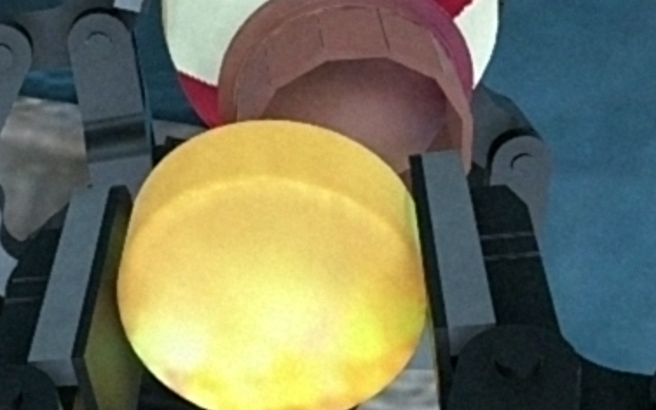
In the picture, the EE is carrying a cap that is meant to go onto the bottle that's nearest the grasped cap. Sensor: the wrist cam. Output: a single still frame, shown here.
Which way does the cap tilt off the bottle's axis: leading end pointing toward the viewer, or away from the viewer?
Away

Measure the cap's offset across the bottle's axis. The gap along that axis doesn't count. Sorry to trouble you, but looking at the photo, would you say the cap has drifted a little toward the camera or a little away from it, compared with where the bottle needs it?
away

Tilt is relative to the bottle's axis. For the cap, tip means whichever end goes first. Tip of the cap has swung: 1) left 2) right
2

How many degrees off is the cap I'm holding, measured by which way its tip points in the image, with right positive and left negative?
4°

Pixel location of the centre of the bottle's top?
(356, 152)

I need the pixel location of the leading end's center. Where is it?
(276, 234)

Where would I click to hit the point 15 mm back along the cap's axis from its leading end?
(273, 304)

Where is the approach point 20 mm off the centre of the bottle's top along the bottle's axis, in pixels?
(372, 237)

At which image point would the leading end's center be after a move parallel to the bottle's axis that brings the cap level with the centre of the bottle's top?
(271, 177)
